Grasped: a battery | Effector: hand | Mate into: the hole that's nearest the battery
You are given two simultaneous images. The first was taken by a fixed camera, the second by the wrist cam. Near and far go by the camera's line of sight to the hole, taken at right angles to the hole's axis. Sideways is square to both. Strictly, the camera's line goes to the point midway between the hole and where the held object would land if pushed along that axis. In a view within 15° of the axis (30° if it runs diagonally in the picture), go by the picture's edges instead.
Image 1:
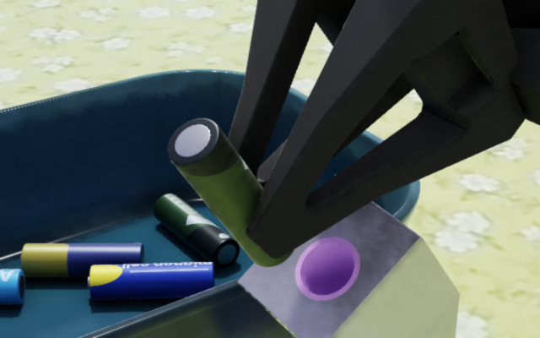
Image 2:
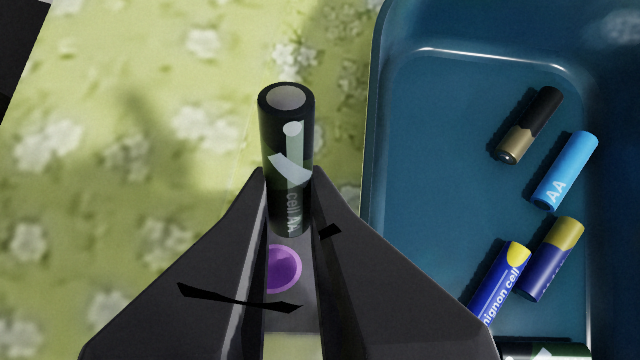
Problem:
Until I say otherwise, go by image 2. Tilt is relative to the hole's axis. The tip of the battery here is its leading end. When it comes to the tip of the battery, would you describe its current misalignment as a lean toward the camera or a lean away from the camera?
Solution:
Away
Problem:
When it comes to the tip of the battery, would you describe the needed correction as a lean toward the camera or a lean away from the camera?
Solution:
Toward
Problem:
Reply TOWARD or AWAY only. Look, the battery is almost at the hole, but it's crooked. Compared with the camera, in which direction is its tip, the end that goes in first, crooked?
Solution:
AWAY
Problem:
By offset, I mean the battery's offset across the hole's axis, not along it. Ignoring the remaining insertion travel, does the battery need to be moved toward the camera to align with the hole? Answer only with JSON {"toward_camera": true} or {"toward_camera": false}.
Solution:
{"toward_camera": true}
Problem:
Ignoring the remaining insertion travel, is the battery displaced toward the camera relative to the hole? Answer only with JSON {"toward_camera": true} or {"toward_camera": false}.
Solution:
{"toward_camera": false}
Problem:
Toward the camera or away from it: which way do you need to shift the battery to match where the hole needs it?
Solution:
Toward
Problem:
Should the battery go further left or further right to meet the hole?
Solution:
left
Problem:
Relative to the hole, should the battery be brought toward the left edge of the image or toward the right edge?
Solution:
It should be brought toward the left edge.
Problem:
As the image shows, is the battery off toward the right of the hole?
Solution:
Yes
